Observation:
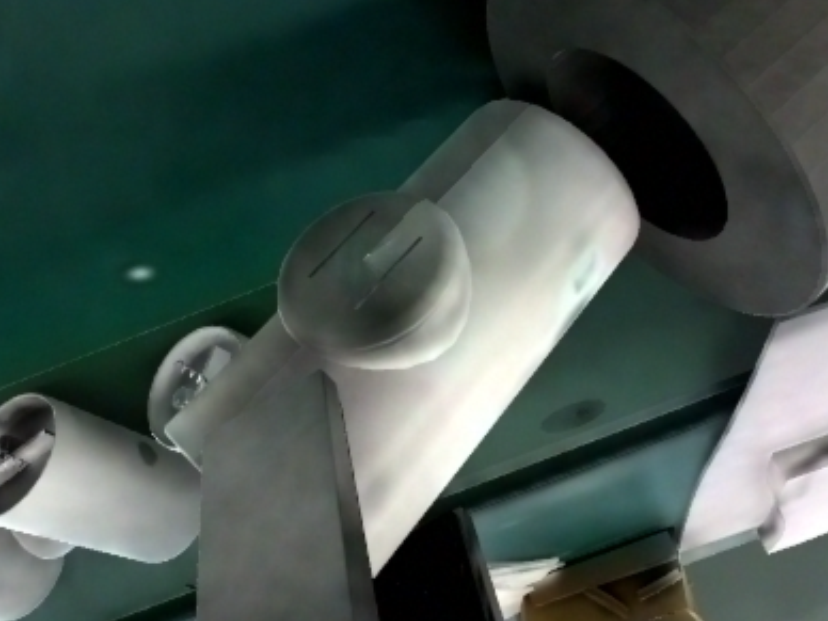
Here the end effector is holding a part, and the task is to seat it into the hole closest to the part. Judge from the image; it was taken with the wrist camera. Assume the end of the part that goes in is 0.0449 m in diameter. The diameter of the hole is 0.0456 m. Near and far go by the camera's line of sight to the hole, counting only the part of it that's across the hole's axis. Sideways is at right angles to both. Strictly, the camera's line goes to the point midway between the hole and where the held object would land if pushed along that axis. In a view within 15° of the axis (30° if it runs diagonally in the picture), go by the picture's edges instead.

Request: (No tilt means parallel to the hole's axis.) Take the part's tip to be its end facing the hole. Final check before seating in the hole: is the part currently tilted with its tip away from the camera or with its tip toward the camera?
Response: It is tilted with its tip 7° away from the camera.
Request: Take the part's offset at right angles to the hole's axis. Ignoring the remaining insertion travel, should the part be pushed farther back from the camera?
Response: No.
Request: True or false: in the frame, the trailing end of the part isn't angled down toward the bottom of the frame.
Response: False
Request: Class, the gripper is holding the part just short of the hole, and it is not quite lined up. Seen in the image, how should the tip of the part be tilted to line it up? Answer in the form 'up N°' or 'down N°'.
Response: down 8°
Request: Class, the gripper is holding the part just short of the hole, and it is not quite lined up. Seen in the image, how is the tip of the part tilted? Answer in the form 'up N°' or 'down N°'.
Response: up 8°
